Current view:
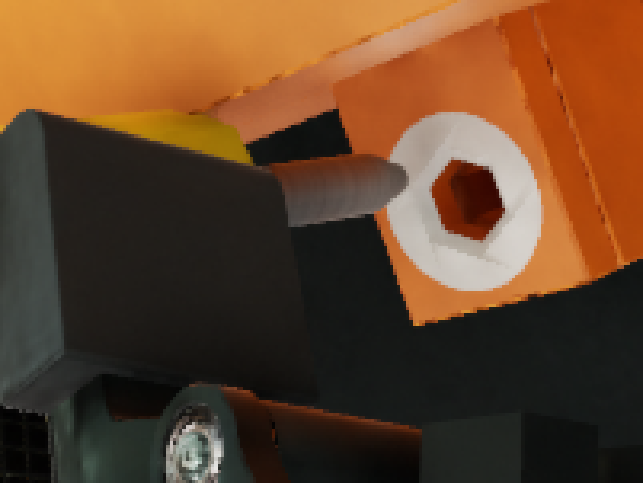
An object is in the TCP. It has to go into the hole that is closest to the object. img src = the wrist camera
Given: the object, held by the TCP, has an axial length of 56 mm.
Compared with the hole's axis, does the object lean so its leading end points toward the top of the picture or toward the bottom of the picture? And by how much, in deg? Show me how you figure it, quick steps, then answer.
Leading end at (399, 178)
10 mm back along its center line: (316, 190)
If it were straight, that would be at (323, 206)
The difference has a component of 16.8 px toward the top of the picture
At about 12.66 px/mm, that's 16.8 / 12.66 = 1.3 mm
Its rear end leans asin(1.3 / 10) = 7° that way, so its leading end points toward the bottom of the picture
So: 7° down
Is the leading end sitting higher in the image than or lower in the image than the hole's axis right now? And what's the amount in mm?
3.6 mm higher
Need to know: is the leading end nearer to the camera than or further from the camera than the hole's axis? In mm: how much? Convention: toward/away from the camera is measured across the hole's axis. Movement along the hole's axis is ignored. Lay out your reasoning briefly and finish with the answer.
Leading end at (399, 178), hole at (460, 203)
Gap along the axis ≈ 2.0 mm
Pushed straight in, it lands at (414, 173)
Its miss has a component of 32.2 px further from the camera
Scale that way ≈ 9.91 px/mm
Offset = 32.2 / 9.91 = 3.2 mm
So: 3.2 mm further
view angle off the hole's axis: 37°
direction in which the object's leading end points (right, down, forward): [0.79, -0.13, 0.59]
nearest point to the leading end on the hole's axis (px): (445, 208)
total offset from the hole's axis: 4.9 mm
